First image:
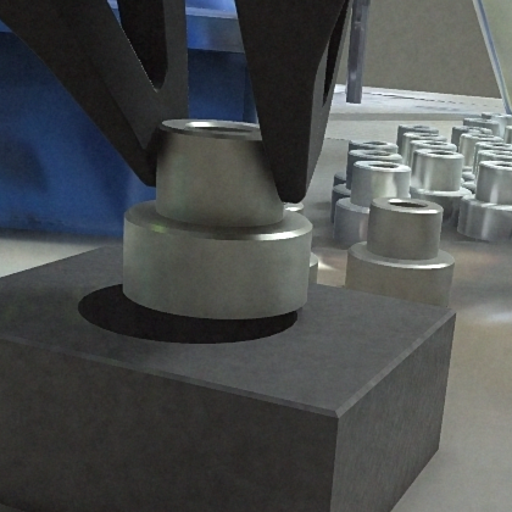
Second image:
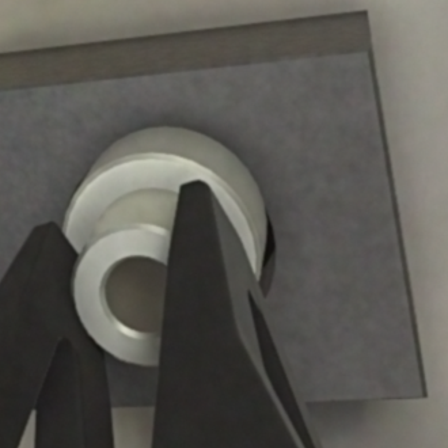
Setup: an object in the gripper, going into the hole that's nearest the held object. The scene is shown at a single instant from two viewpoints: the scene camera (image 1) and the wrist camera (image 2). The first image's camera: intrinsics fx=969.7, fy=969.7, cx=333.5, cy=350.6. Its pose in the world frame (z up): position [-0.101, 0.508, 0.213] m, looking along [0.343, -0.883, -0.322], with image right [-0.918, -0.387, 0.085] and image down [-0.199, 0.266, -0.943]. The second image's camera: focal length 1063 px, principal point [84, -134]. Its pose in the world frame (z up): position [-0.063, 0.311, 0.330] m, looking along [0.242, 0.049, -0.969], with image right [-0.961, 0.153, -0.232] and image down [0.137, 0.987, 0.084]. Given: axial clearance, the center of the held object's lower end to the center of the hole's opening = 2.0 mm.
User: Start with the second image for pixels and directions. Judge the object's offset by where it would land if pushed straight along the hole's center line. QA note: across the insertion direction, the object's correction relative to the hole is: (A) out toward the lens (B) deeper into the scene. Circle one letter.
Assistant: B
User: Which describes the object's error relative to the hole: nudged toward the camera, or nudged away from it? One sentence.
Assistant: It's nudged toward the camera.
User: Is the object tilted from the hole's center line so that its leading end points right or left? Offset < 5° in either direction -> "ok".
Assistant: ok
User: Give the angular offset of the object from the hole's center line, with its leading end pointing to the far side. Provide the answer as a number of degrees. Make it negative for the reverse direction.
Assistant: 0
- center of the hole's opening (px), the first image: [189, 308]
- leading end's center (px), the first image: [216, 291]
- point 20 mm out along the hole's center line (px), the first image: [194, 181]
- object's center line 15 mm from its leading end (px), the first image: [220, 198]
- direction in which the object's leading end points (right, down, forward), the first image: [-0.08, 0.94, 0.32]
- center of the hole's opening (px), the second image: [167, 245]
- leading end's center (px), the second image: [171, 218]
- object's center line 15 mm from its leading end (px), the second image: [155, 260]
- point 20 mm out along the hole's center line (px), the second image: [145, 306]
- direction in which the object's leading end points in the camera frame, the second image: [0.23, -0.08, 0.97]
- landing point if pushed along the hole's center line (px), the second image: [173, 213]
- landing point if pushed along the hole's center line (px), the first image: [215, 303]
